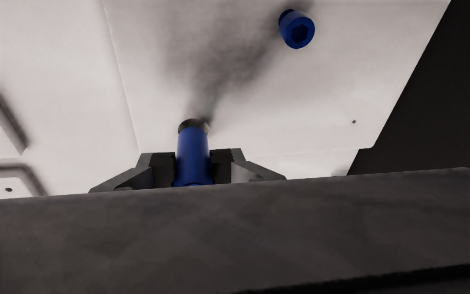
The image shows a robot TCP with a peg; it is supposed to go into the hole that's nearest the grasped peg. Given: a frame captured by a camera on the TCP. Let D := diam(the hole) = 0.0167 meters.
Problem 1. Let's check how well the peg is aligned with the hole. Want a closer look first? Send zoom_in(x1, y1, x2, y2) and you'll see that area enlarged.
zoom_in(140, 80, 300, 240)
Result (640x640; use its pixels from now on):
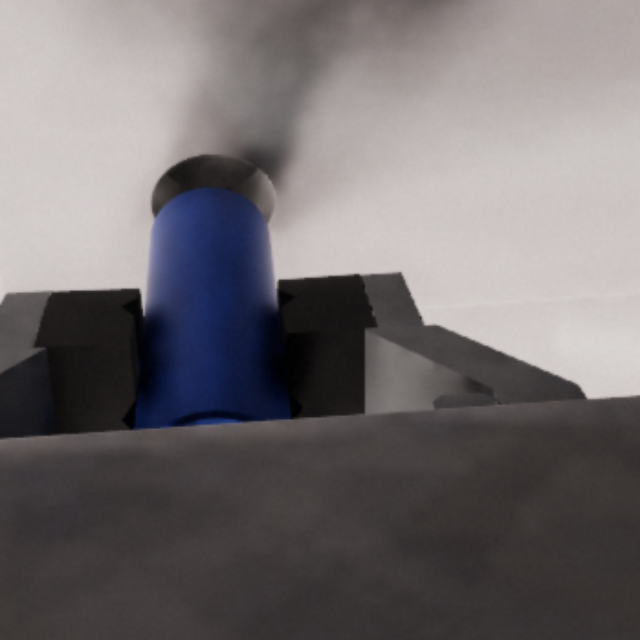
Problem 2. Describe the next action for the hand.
Swing the peg's tail end 12.5 degrees further from the camera, pivoting on its leading end. Move the peg 0.8 mm to the right and 1.5 mm nearer to the camera. Then guide it straight in.
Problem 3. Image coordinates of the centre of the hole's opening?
(214, 203)
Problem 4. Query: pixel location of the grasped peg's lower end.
(210, 239)
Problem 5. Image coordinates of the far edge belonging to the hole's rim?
(217, 249)
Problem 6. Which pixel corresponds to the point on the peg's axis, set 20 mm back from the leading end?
(212, 319)
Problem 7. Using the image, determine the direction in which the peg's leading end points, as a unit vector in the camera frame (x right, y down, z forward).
[-0.14, -0.50, 0.85]
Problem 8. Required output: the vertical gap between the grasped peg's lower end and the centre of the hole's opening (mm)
5.6
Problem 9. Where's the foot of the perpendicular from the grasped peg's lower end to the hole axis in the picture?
(216, 230)
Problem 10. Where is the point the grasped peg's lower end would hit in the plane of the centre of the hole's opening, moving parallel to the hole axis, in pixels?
(209, 212)
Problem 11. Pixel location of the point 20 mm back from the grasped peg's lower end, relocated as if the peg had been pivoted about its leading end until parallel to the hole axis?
(217, 346)
